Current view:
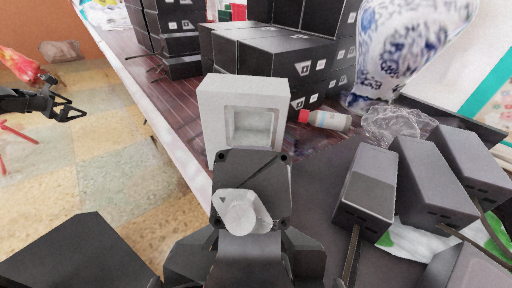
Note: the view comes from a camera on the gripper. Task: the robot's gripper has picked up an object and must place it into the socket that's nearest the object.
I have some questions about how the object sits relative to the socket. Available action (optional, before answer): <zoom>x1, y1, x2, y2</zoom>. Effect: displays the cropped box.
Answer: <zoom>200, 80, 310, 190</zoom>
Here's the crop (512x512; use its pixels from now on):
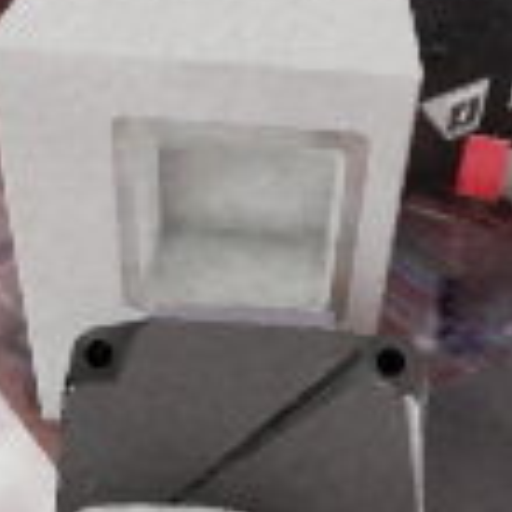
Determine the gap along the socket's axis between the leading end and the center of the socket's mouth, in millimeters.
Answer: 15.0 mm
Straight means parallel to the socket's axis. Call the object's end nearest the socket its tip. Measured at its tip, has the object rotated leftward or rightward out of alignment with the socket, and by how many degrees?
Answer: Leftward, 4°
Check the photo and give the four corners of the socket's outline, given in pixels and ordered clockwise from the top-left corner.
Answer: (132, 134), (347, 150), (327, 311), (140, 296)
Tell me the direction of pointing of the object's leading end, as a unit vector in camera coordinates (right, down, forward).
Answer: [0.00, -0.71, 0.71]
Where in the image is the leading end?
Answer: (236, 360)
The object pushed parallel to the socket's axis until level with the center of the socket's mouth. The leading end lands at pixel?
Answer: (240, 326)
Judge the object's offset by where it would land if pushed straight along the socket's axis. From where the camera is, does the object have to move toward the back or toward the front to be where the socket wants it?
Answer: front
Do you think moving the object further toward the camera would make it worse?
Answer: No
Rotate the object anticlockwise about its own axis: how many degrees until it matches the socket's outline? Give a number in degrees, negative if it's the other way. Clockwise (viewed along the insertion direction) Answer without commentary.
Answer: 0
